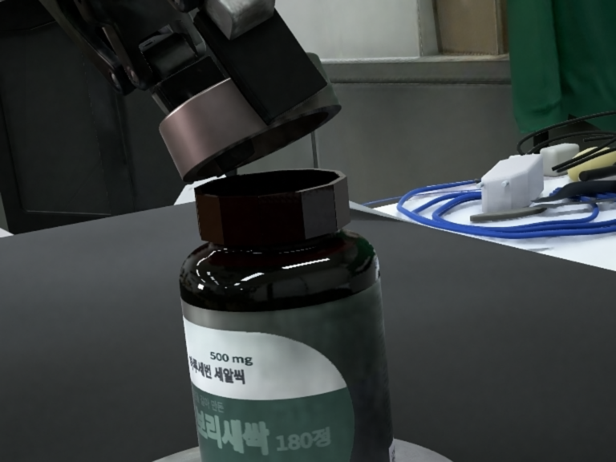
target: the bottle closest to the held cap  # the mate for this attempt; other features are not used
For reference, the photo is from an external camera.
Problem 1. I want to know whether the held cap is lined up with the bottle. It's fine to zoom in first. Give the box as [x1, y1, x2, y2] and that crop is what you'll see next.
[50, 0, 380, 330]
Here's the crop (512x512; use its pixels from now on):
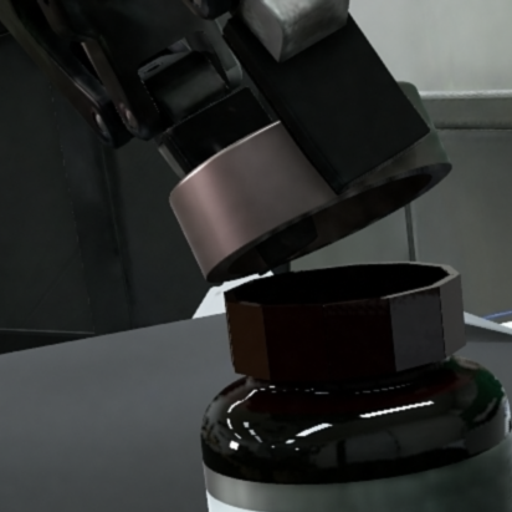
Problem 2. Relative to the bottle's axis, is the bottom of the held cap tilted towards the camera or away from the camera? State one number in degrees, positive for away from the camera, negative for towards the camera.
-16
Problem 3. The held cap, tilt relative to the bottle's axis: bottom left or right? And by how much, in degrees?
Right, 19°
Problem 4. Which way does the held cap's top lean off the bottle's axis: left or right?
Left
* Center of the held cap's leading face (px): (330, 224)
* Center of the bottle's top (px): (341, 282)
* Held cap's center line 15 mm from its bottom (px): (298, 157)
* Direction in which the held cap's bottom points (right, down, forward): [0.42, 0.90, -0.06]
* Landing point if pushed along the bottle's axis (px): (336, 282)
